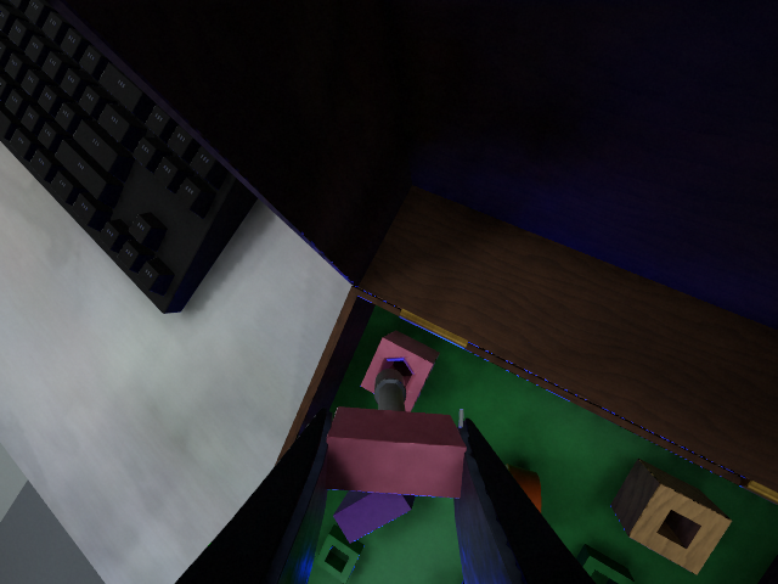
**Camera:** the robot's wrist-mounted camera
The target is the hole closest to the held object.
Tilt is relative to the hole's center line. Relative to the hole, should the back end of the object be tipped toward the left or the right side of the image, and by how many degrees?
Toward the left side, 16 degrees
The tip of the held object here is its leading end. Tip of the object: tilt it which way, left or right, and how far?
16° to the right
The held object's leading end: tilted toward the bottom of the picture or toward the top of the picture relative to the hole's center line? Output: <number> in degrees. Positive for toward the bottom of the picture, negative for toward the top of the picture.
0
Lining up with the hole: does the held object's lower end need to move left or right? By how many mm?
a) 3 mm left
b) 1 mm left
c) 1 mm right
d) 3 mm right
a
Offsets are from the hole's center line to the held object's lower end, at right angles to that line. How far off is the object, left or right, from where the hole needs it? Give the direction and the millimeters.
3 mm right
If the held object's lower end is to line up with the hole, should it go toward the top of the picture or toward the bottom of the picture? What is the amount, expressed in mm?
Down, 3 mm
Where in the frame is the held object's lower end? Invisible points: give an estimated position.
(389, 382)
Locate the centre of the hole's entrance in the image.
(395, 375)
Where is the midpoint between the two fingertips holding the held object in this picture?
(394, 428)
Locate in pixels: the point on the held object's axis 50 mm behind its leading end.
(393, 442)
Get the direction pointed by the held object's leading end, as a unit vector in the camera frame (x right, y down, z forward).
[-0.02, -0.03, 1.00]
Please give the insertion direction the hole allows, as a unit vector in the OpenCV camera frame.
[0.26, -0.02, 0.97]
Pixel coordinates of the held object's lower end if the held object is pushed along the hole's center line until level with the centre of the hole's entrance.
(402, 368)
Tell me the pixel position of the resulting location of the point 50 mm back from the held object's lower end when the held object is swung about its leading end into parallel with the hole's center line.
(338, 437)
